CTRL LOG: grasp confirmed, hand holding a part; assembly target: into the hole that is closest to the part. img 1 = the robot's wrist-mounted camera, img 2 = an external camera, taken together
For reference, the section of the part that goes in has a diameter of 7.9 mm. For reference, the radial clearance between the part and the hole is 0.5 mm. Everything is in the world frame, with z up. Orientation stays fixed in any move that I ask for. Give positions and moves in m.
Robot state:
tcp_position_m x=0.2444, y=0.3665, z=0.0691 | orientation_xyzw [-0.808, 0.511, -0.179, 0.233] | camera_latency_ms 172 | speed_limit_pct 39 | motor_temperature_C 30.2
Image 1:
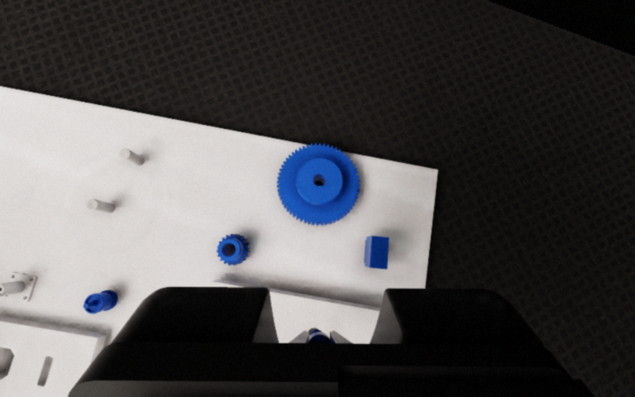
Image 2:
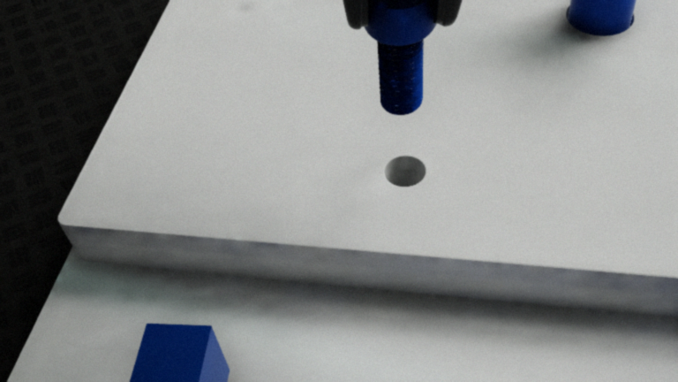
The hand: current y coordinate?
0.3665 m
